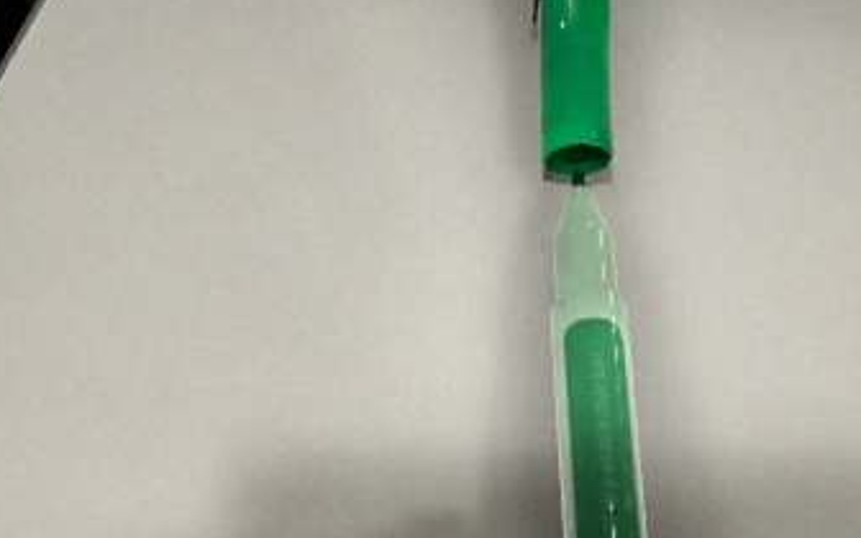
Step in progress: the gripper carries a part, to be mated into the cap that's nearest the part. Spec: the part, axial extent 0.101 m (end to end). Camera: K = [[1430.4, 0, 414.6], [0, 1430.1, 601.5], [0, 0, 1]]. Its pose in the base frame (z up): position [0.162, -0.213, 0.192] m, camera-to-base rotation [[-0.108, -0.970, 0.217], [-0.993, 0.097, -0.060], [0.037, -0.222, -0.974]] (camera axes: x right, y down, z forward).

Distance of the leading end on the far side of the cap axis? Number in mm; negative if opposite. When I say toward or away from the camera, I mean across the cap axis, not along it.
1
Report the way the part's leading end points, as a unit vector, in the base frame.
[0.97, -0.10, -0.20]
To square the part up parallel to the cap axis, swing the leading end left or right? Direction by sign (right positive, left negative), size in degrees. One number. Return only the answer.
1.1
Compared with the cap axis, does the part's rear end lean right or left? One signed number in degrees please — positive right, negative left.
1.1
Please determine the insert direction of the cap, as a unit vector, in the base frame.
[1.00, -0.08, 0.04]
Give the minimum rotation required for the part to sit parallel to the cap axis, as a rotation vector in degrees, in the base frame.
[-1, -14, 1]
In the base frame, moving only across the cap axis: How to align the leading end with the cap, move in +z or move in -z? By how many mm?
1 mm +z
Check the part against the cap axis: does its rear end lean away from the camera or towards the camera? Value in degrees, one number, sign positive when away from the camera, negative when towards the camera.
-13.9
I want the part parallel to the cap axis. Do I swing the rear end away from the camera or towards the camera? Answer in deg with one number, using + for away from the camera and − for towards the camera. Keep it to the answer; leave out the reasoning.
13.9
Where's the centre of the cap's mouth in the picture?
(577, 159)
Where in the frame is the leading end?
(577, 164)
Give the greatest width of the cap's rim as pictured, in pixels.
63
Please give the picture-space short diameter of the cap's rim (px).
30
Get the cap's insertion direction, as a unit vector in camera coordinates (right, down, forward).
[-0.03, -0.98, 0.18]
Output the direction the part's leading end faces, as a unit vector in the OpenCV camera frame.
[-0.01, -0.91, 0.41]
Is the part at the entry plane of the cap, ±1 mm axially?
yes
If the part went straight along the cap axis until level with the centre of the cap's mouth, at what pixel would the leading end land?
(577, 162)
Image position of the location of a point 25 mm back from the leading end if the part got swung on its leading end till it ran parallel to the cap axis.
(585, 330)
